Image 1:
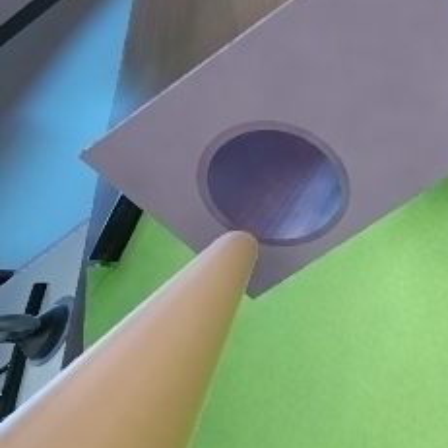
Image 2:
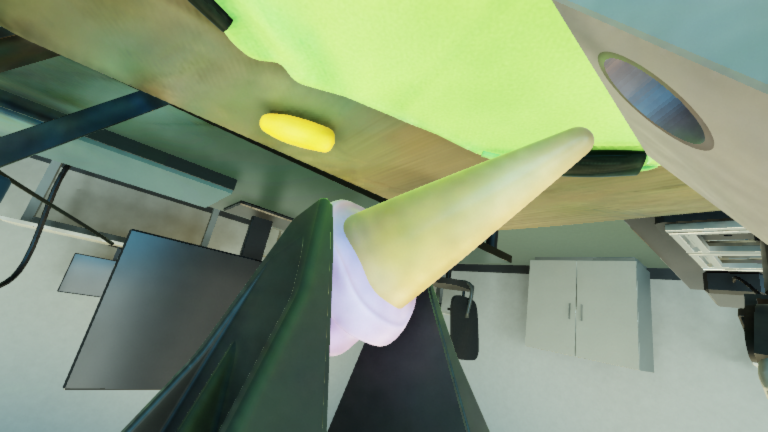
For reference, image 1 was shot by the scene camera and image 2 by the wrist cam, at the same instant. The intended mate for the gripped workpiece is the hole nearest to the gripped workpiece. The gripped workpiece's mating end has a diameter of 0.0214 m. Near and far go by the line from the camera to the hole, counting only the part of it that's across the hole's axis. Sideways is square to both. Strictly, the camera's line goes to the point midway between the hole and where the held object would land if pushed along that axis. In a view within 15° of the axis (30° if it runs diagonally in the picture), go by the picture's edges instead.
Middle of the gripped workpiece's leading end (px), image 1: (245, 235)
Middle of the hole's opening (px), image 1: (275, 187)
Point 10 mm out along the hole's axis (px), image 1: (246, 223)
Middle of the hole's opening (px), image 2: (650, 101)
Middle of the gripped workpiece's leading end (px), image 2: (591, 133)
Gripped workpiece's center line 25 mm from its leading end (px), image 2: (481, 198)
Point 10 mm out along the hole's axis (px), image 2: (600, 140)
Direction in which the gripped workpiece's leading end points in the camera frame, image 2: [0.77, -0.50, -0.40]
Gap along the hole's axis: 10.1 mm
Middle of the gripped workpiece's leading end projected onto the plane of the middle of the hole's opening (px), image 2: (641, 92)
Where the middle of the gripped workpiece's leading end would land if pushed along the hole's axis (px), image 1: (275, 197)
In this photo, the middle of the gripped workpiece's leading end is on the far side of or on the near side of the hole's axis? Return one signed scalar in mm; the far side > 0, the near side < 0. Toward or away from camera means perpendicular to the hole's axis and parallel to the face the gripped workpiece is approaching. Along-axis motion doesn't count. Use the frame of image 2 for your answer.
-0.4
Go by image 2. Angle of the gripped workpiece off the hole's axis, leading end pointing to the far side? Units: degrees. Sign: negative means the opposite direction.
5
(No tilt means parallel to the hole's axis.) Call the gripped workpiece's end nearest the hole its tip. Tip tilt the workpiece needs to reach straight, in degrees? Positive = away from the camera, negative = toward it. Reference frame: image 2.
-5°
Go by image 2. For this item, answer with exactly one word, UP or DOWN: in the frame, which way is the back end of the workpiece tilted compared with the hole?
UP
